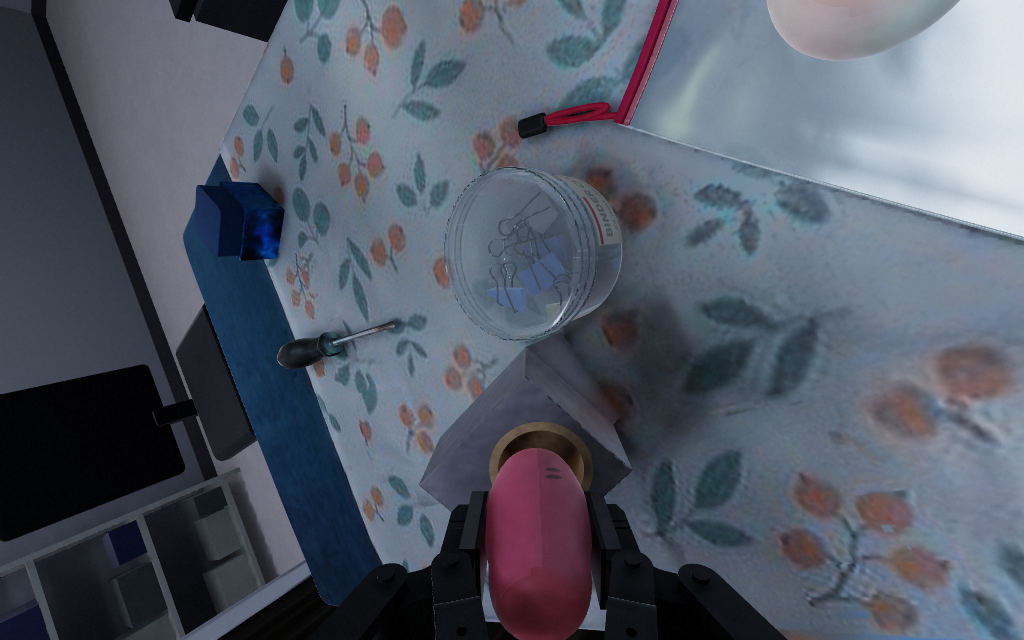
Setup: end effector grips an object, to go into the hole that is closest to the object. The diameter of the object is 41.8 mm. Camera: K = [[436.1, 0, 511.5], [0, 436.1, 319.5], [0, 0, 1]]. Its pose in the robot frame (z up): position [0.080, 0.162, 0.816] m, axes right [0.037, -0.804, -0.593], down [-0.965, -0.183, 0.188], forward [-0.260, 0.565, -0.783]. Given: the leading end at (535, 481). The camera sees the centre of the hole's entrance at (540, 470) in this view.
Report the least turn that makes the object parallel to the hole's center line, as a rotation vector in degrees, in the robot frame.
[-1, 0, 0]
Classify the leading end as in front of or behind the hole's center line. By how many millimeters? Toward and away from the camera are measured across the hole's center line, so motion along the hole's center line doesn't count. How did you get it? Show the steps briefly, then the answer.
Leading end at (535, 481), hole at (540, 470)
Gap along the axis ≈ 16.3 mm
Pushed straight in, it lands at (535, 462)
Its miss has a component of 7.8 px toward the viewer
Scale that way ≈ 1.86 px/mm
Offset = 7.8 / 1.86 = 4.2 mm
Final answer: In front, 4.2 mm
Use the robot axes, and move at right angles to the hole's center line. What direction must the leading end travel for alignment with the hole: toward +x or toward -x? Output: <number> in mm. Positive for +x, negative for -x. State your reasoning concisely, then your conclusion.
Move to the right ≈ 2.7 mm, along [0.08, -0.83, -0.56]
Move away from the viewer ≈ 4.2 mm, along [-0.99, -0.10, 0.01]
x: 2.7 × 0.08 + 4.2 × -0.99 = -3.9 mm
Final answer: -3.9
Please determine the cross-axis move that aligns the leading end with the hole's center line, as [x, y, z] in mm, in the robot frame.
[-4.0, -2.7, -1.5]
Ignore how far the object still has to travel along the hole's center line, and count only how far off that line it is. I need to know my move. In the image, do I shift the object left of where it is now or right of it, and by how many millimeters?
Right of it, 2.7 mm
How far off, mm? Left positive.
2.7 mm
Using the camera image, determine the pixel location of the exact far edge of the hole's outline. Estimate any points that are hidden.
(542, 508)
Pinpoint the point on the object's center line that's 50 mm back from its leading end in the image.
(539, 562)
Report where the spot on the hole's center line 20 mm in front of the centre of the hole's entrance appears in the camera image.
(541, 494)
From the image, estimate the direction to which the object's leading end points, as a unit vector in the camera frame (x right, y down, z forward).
[0.03, -0.20, 0.98]
